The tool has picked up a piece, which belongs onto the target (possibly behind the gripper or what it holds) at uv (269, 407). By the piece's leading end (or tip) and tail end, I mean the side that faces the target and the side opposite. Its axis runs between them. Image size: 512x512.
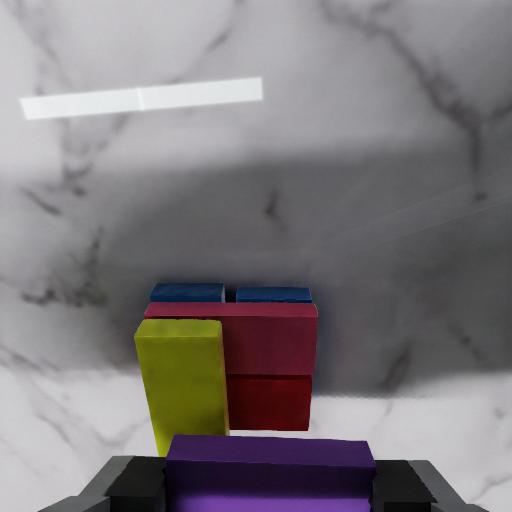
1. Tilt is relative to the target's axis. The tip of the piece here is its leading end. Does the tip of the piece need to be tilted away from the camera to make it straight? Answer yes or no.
no
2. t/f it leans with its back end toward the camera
true
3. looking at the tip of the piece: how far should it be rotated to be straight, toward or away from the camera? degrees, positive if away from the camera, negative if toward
-7.2°
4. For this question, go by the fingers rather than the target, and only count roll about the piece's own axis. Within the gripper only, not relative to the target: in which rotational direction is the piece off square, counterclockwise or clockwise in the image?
Clockwise
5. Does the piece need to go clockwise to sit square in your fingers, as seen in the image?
No
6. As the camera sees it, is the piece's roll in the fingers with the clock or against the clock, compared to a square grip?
with the clock
